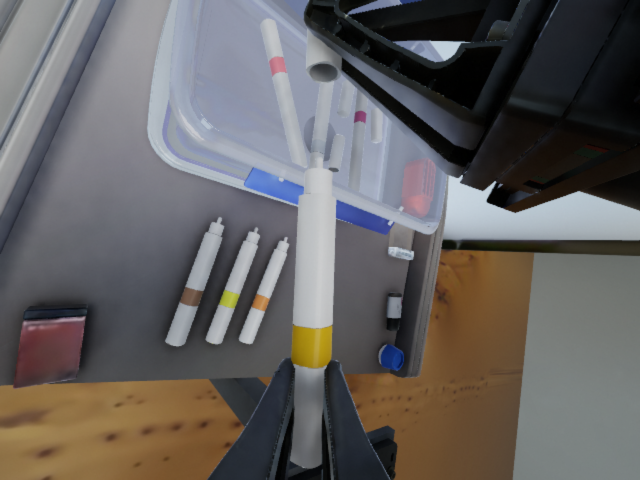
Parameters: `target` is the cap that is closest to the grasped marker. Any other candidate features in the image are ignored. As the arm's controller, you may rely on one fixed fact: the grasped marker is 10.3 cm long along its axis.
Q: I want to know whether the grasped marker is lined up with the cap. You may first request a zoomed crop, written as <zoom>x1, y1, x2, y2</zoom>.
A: <zoom>210, 30, 490, 310</zoom>
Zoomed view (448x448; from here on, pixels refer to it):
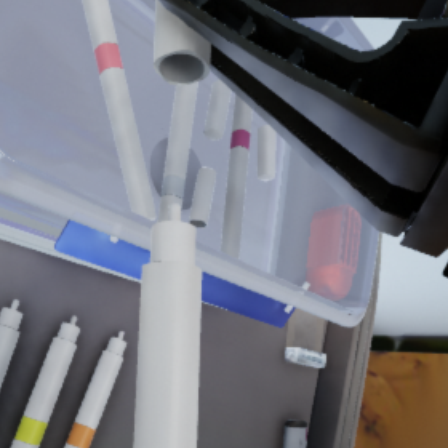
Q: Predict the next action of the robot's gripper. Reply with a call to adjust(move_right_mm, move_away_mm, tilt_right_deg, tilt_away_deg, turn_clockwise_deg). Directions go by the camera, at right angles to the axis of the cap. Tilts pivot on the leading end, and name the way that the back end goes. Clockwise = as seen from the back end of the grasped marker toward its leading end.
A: adjust(0.5, 3.7, 0, 6, 0)
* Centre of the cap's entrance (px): (181, 68)
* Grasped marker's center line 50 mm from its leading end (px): (166, 422)
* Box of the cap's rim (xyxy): [158, 53, 204, 82]
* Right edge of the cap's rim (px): (204, 69)
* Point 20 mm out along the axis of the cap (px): (178, 151)
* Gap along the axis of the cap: 33.7 mm
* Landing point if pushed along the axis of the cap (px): (179, 58)
